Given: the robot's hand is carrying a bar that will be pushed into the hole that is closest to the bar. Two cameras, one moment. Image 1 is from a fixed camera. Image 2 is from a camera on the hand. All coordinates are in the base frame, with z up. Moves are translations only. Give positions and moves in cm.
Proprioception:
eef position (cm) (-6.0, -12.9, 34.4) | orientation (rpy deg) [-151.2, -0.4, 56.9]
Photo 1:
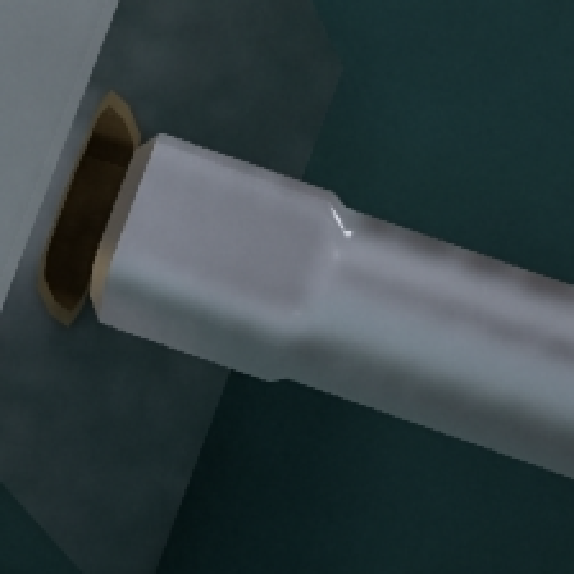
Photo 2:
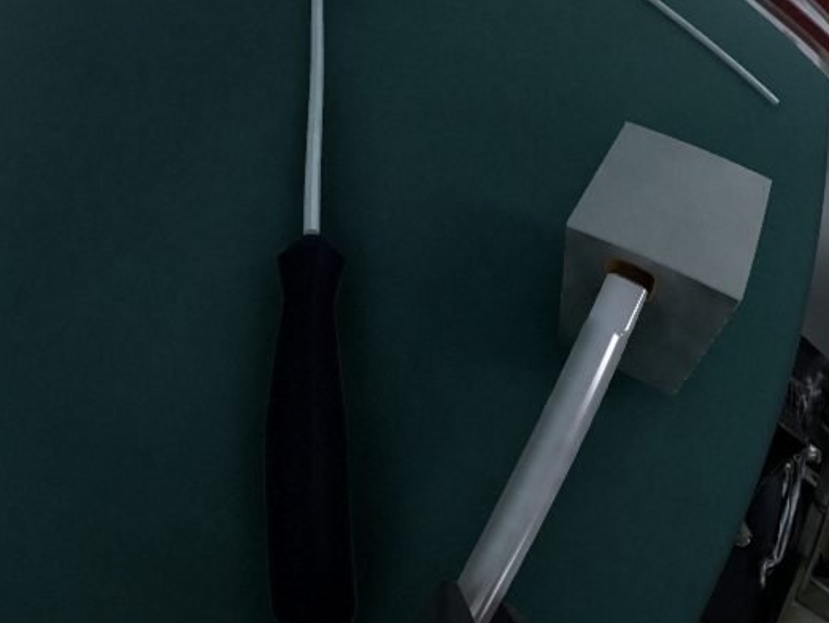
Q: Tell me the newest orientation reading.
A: [-151.2, -0.4, 56.9]
